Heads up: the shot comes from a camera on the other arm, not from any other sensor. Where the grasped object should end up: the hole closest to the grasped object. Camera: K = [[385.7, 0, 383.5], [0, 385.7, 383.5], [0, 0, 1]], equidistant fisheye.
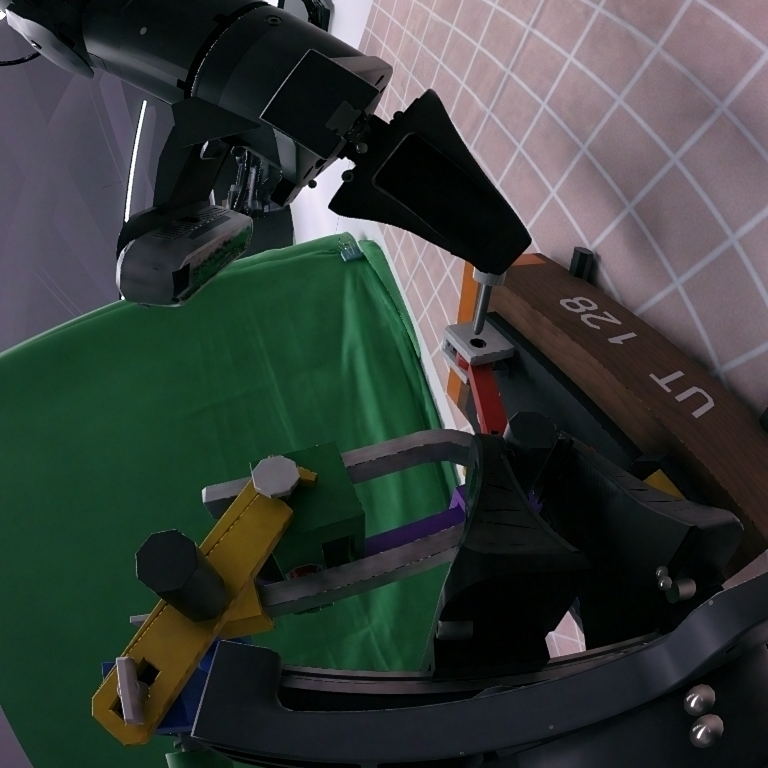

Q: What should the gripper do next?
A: Tilt the grasped object's rear end 2° left and 8° closer to the camera, pivoting on its leading end. Shift the grasped object 1.6 mm right and 1.7 mm farther from the camera. Then push it straight in.
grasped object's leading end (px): [476, 334]
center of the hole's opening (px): [478, 343]
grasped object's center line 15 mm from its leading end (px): [483, 304]
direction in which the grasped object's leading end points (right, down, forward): [-0.10, 0.84, 0.54]
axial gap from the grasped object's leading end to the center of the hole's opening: 5.7 mm
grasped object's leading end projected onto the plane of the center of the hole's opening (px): [474, 344]
